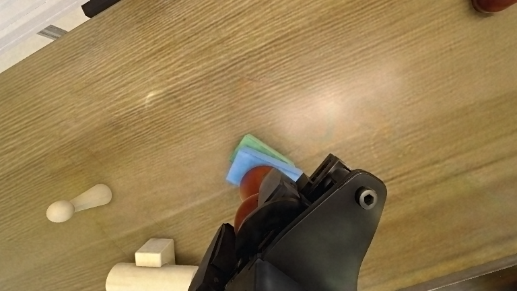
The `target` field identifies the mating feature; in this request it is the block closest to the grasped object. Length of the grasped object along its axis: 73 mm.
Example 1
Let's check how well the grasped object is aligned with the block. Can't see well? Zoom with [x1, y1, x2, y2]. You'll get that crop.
[210, 120, 360, 270]
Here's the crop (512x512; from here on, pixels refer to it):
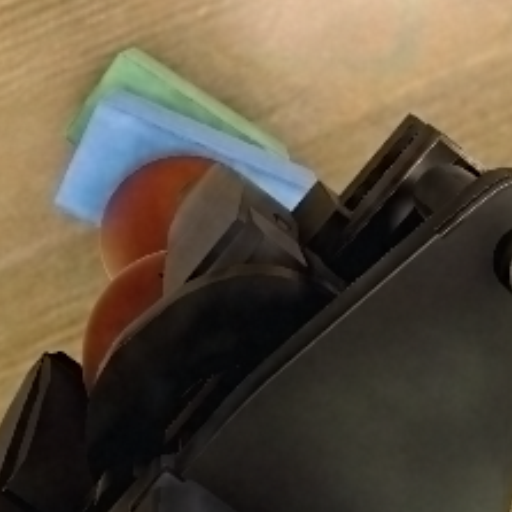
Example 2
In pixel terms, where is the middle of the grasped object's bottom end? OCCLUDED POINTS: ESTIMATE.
(185, 237)
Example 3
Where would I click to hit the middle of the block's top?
(186, 203)
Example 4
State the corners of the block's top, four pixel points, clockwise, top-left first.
(92, 98), (328, 199), (278, 307), (49, 207)
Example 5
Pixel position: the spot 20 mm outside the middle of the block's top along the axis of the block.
(179, 228)
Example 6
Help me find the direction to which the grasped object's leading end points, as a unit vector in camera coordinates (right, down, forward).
[0.03, -0.12, 0.99]
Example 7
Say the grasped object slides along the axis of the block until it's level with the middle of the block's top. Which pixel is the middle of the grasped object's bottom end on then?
(187, 229)
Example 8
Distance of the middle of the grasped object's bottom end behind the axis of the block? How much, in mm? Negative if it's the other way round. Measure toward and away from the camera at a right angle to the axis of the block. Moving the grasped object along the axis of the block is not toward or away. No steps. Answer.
6.2
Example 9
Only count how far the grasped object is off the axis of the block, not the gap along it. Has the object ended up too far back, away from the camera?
Yes
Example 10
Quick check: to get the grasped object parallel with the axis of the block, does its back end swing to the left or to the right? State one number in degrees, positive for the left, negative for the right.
4
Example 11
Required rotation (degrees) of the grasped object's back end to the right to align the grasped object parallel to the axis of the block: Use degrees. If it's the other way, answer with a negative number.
-4
